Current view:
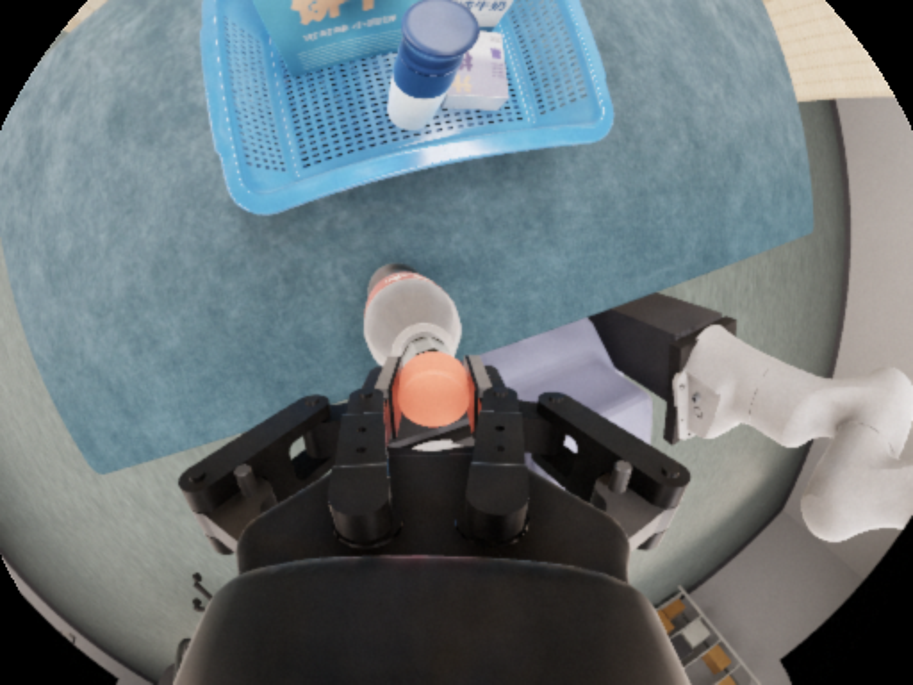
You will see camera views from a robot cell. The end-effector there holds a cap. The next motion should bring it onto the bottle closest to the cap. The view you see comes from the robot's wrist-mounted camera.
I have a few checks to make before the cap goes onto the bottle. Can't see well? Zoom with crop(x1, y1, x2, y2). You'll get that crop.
crop(360, 250, 540, 430)
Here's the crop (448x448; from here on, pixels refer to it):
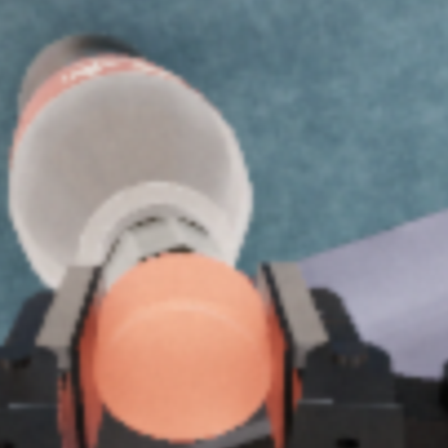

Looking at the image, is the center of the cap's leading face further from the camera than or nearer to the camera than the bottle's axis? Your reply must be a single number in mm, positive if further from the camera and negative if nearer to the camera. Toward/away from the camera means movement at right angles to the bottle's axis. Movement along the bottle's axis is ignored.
1.8

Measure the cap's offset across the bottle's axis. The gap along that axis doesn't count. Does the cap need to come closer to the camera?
Yes.

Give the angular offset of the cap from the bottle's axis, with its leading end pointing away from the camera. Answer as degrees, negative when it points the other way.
-8

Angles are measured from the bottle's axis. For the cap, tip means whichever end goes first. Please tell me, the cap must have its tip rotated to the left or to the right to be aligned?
To the left.

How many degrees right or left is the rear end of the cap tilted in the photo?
12° left.

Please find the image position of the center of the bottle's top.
x=174, y=299

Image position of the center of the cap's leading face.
x=182, y=319

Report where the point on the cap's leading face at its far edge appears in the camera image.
x=209, y=379

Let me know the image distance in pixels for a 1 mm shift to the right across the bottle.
5.5

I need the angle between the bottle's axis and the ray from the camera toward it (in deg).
24

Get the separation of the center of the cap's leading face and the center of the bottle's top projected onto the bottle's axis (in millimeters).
5.3
